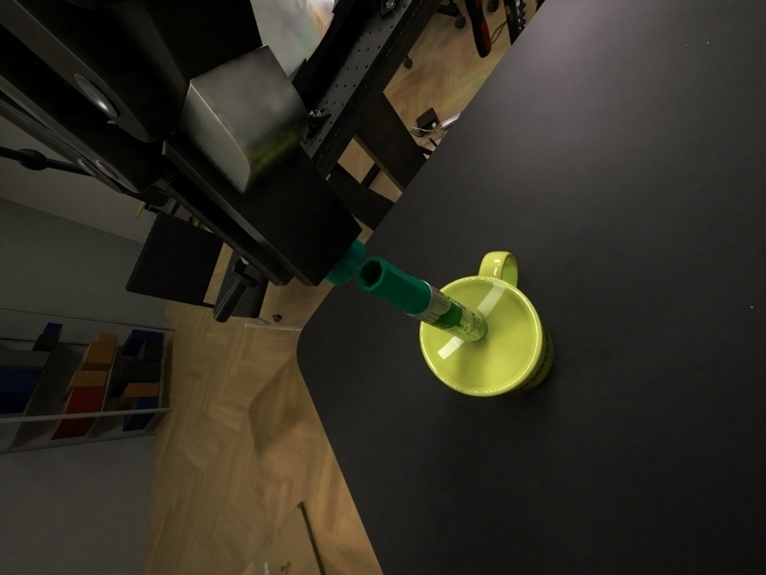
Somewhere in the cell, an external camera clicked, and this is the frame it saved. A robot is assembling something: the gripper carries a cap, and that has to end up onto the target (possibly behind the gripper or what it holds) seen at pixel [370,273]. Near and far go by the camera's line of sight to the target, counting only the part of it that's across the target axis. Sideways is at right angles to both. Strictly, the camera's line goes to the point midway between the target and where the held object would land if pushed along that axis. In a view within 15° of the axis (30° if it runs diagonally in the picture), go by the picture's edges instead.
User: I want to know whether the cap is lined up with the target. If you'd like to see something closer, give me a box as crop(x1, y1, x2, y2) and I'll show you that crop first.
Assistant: crop(310, 220, 410, 320)
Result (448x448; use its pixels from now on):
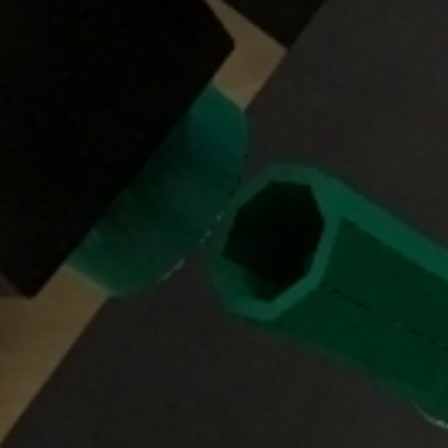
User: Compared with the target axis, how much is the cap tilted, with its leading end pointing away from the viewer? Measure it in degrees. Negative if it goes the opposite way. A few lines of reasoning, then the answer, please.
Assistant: Leading end at (165,196)
10 mm back along its center line: (60,120)
If it were straight, that would be at (62,143)
The difference has a component of 15.7 px away from the viewer
At about 8.2 px/mm, that's 15.7 / 8.2 = 1.9 mm
Its tail end leans asin(1.9 / 10) = 11° that way, so its leading end points toward the viewer
So: -11
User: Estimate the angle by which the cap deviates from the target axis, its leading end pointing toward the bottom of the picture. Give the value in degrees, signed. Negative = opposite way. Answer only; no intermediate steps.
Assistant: 7
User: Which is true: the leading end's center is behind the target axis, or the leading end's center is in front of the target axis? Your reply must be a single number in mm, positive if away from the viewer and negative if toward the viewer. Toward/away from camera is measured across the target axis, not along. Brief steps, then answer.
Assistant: Leading end at (165,196), target at (271,240)
Gap along the axis ≈ 6.6 mm
Pushed straight on, it lands at (223,227)
Its miss has a component of 49.5 px away from the viewer
Scale that way ≈ 8.87 px/mm
Offset = 49.5 / 8.87 = 5.6 mm
So: 5.6
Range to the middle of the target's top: 8.3 cm
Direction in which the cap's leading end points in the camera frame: [0.64, 0.47, 0.61]
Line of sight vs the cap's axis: 62 degrees
